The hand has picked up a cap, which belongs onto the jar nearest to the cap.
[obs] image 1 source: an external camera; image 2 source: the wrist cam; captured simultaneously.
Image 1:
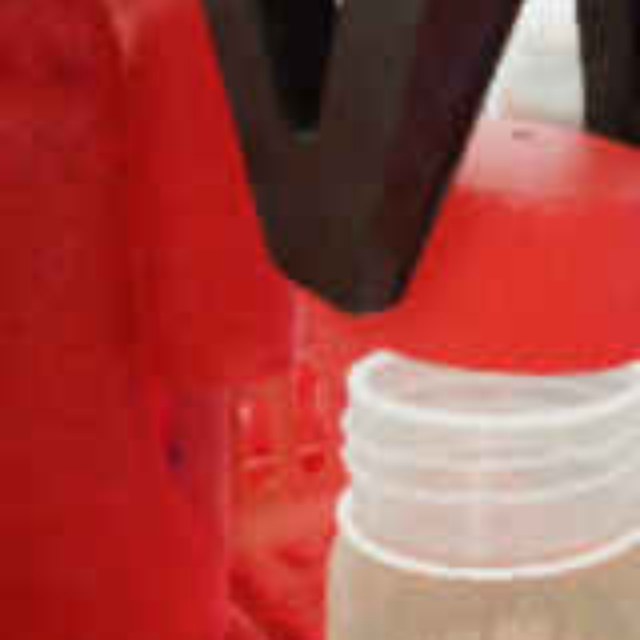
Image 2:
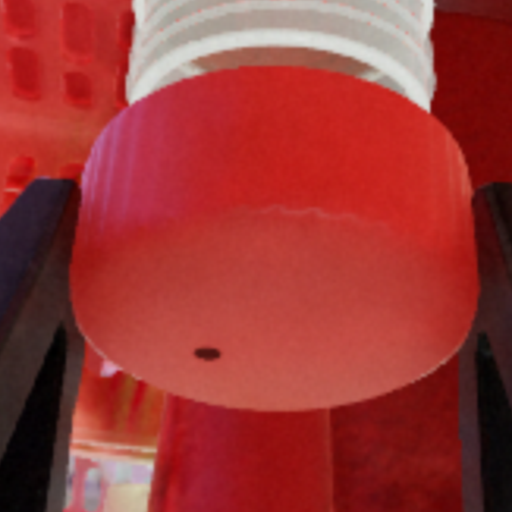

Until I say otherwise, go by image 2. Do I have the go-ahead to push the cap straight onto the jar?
Not yet. Tilt the cap's rear end 11 degrees to the far side, pivoting on its leading end. Move the cap 2 mm to the near side. Then slide it straight on.
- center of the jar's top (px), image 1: [503, 367]
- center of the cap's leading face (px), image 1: [490, 293]
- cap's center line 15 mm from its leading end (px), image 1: [508, 166]
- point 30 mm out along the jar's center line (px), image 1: [505, 102]
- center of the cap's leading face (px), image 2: [276, 200]
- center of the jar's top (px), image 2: [279, 126]
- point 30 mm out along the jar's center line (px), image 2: [270, 380]
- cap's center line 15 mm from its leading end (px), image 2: [273, 314]
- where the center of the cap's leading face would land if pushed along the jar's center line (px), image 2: [278, 136]
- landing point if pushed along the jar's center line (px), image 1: [490, 363]
